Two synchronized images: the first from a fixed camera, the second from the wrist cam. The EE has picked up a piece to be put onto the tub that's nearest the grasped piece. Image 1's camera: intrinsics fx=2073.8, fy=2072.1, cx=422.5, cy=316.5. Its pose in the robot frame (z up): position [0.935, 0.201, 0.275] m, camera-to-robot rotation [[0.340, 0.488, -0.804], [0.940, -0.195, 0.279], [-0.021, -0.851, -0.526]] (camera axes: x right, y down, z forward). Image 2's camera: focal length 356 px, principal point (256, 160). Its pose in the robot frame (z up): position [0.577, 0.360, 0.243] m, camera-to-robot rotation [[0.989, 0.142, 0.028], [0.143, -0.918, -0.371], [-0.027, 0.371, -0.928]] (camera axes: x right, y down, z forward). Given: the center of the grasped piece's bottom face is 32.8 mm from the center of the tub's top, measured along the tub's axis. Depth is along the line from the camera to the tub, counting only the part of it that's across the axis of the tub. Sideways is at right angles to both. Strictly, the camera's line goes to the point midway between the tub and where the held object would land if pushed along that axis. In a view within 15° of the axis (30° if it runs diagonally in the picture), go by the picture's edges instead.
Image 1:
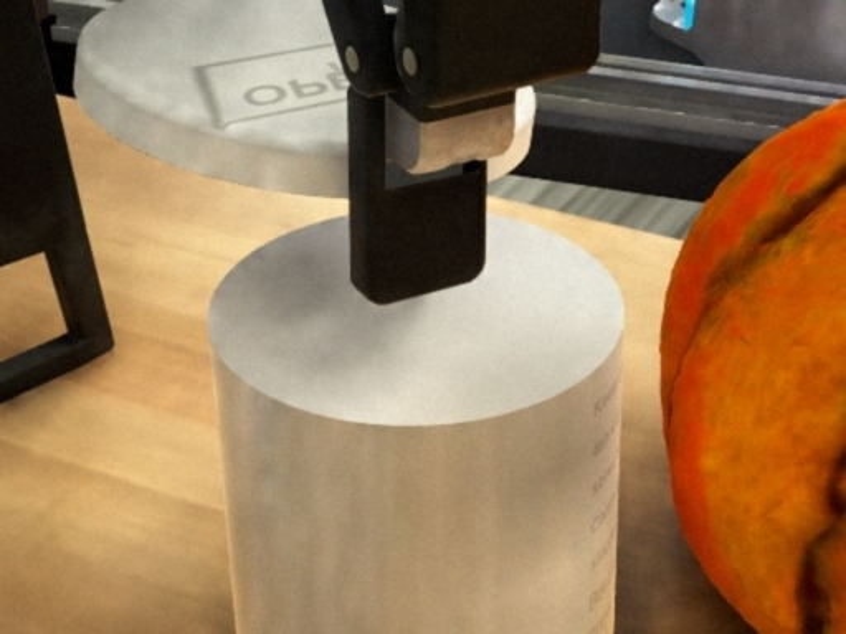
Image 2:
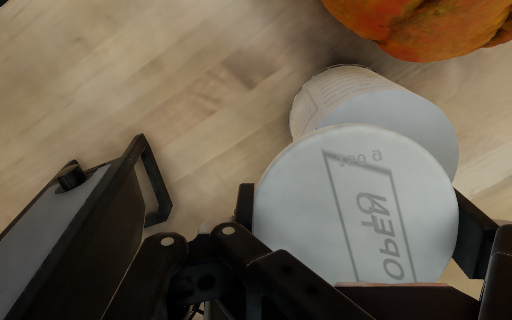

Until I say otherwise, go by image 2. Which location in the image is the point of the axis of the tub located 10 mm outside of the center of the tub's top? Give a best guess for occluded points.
(386, 175)
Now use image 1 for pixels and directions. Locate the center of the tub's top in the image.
(415, 306)
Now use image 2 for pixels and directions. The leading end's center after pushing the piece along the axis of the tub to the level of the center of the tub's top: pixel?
(334, 185)
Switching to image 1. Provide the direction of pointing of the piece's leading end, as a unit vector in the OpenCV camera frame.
[-0.15, 0.89, 0.43]
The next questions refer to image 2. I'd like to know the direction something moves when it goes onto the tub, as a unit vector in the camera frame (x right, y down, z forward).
[0.03, -0.37, 0.93]
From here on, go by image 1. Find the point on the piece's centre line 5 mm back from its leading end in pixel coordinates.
(307, 79)
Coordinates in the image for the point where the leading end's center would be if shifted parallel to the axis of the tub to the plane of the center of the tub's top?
(313, 270)
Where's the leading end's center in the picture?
(304, 106)
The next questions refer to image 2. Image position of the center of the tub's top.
(379, 166)
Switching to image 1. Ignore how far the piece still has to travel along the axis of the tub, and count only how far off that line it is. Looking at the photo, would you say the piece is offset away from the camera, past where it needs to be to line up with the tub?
Yes
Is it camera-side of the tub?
No.
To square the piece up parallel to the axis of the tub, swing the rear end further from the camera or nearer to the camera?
Nearer
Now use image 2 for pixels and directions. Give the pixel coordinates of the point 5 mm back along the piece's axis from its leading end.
(351, 225)
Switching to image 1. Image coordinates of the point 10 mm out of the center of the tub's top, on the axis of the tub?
(414, 257)
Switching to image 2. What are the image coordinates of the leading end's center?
(348, 220)
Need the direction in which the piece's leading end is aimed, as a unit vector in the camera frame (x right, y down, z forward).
[0.04, -0.18, 0.98]
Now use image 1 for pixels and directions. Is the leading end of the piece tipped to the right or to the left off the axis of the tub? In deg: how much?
9.8° left
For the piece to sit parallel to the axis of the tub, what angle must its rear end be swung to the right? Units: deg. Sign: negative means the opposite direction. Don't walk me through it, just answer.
-9.8
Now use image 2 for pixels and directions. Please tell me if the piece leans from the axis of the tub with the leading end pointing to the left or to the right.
Left
